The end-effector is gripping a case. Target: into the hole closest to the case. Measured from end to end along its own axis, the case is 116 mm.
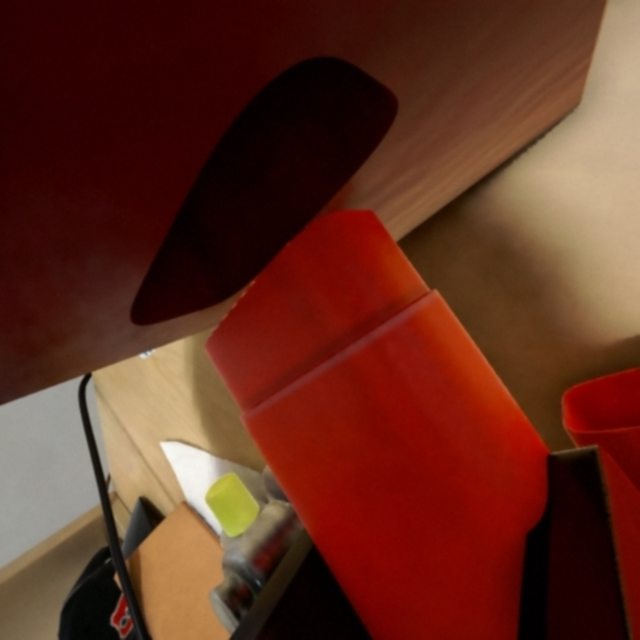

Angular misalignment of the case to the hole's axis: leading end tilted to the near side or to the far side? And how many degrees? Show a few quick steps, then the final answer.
Leading end at [278, 290]
50 mm back along its center line: [446, 552]
If it were straight, that would be at [431, 547]
The difference has a component of 13.1 px to the near side
At about 4.79 px/mm, that's 13.1 / 4.79 = 2.7 mm
Its rear end leans asin(2.7 / 50) = 3° that way, so its leading end points to the far side
=> 3° to the far side

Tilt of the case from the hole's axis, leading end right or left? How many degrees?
2° left

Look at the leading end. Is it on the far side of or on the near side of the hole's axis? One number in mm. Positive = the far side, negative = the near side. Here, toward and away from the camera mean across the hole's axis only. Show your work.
Leading end at [278, 290], hole at [243, 239]
Gap along the axis ≈ 4.0 mm
Pushed straight in, it lands at [267, 271]
Its miss has a component of 37.6 px to the far side
Scale that way ≈ 2.27 px/mm
Offset = 37.6 / 2.27 = 16.6 mm
=> +16.6

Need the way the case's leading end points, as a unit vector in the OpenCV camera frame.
[-0.54, -0.83, 0.12]

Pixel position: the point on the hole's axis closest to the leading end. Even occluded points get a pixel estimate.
[260, 267]

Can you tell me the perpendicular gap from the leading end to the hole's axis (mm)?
16.6
